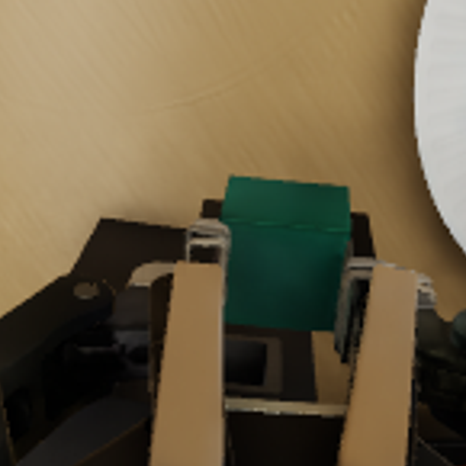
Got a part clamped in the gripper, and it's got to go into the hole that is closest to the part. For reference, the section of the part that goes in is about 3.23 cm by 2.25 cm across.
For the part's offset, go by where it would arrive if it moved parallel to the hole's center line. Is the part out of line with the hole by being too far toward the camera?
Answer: Yes
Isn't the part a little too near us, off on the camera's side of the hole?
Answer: Yes
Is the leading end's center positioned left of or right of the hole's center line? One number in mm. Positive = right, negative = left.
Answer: 16.9
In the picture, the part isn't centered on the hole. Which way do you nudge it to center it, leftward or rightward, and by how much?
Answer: Leftward, 16.9 mm
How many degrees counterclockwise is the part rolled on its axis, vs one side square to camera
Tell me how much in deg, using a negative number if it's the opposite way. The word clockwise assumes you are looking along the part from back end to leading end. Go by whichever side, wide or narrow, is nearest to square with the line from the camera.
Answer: 0
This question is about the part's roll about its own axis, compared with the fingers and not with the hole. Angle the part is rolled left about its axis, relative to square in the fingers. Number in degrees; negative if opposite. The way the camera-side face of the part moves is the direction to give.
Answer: 2
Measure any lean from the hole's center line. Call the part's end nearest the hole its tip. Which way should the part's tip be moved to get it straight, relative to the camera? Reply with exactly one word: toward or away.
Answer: toward
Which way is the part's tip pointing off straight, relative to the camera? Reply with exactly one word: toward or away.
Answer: away
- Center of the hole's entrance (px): (210, 358)
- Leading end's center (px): (276, 302)
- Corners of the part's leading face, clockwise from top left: (223, 272), (334, 283), (335, 334), (213, 322)
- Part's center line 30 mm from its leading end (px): (285, 214)
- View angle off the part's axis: 50°
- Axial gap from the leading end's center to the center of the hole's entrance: 24.0 mm
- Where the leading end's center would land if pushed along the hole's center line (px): (268, 371)
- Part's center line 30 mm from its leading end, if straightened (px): (288, 205)
